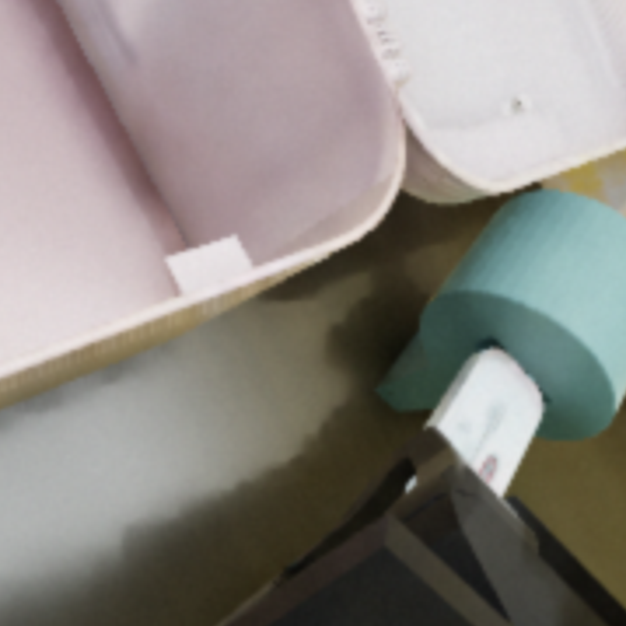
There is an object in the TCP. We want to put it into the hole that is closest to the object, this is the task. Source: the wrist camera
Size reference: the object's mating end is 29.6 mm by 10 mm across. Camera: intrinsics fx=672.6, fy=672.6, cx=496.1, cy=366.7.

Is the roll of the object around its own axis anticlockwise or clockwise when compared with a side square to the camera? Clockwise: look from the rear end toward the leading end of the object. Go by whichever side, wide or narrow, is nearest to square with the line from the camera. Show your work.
Across its leading end, its midline runs from (491, 348) to (534, 395)
Square to the camera, that would run from (483, 355) to (543, 389)
So it's rolled about 28° clockwise
Answer: clockwise
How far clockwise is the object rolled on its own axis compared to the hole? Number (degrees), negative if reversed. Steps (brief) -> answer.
Across its leading end, its midline runs from (491, 348) to (534, 395)
Matched to the hole, that would run from (492, 348) to (533, 395)
So it's rolled about 2° anticlockwise
Answer: -2
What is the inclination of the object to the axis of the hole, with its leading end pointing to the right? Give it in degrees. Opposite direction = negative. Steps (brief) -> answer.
Leading end at (513, 372)
30 mm back along its center line: (473, 442)
If it were straight, that would be at (469, 445)
The difference has a component of 2.2 px to the right
At about 3.37 px/mm, that's 2.2 / 3.37 = 0.7 mm
Its rear end leans asin(0.7 / 30) = 1° that way, so its leading end points to the left
Answer: -1
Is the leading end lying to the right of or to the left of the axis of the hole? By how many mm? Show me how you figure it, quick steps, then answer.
Leading end at (513, 372), hole at (512, 373)
Gap along the axis ≈ 0.8 mm
Pushed straight in, it lands at (514, 370)
Its miss has a component of 0.3 px to the right
Scale that way ≈ 3.08 px/mm
Offset = 0.3 / 3.08 = 0.1 mm
Answer: right, 0.1 mm
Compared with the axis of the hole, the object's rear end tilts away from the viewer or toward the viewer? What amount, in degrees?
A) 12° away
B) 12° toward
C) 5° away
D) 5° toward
D
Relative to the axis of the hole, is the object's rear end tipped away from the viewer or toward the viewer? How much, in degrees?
toward, 5°
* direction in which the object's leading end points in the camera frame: [0.40, -0.69, 0.60]
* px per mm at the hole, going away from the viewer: 1.6
